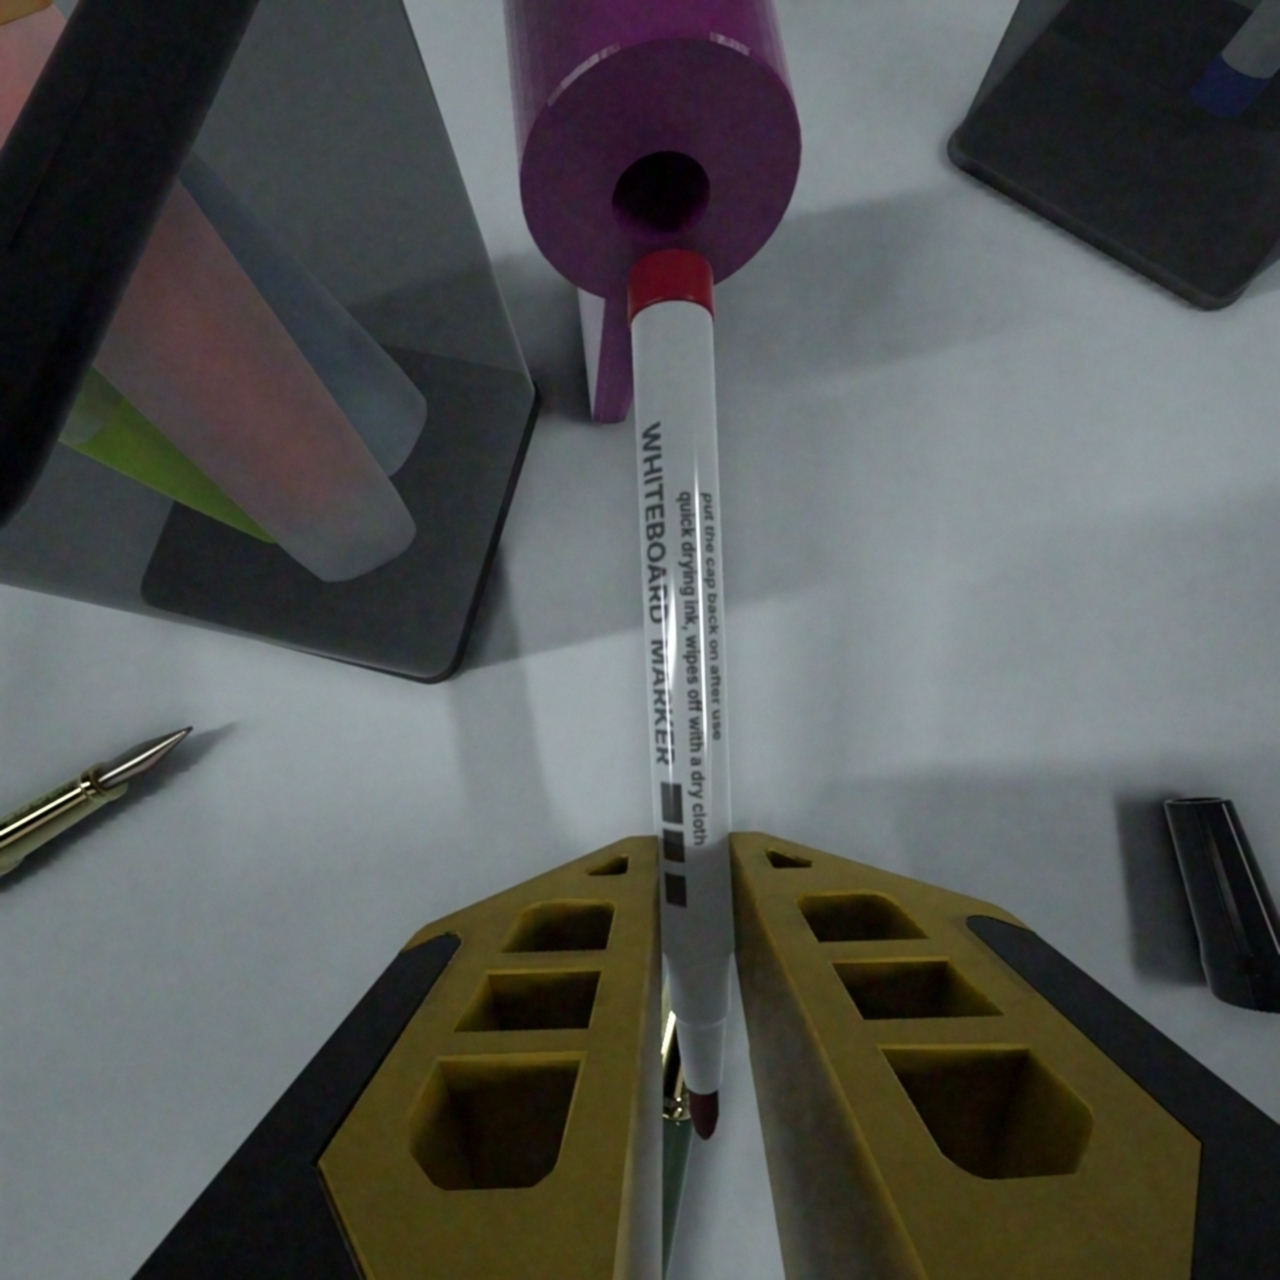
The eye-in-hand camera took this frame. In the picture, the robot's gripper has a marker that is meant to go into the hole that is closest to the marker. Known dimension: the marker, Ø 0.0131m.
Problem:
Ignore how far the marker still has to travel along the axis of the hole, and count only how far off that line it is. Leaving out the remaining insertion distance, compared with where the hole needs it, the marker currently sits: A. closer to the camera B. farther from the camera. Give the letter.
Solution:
B
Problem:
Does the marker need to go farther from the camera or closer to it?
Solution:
Closer to the camera, by 7.1 mm.
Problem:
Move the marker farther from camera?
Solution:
No
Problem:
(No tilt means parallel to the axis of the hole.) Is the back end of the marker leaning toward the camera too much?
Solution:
No
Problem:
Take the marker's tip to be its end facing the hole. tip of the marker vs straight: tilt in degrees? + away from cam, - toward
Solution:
-9°
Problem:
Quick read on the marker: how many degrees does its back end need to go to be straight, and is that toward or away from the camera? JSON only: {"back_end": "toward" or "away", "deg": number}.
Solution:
{"back_end": "toward", "deg": 9}
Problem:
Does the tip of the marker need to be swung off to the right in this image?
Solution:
No.
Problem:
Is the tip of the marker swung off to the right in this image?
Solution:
Yes.
